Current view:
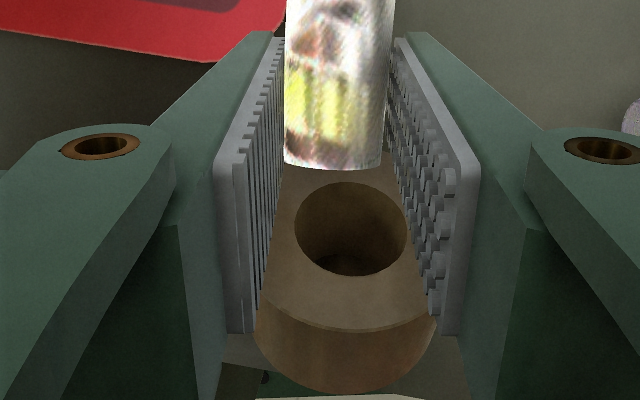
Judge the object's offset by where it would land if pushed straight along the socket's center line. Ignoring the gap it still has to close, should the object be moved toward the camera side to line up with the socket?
No
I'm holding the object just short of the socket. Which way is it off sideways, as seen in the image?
Left.
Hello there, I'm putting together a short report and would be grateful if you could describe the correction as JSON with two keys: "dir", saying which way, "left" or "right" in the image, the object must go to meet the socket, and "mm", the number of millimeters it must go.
{"dir": "right", "mm": 5.7}
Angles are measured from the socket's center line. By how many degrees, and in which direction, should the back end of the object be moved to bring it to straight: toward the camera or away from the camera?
38°, toward the camera
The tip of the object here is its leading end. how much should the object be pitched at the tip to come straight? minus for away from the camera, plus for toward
-38°
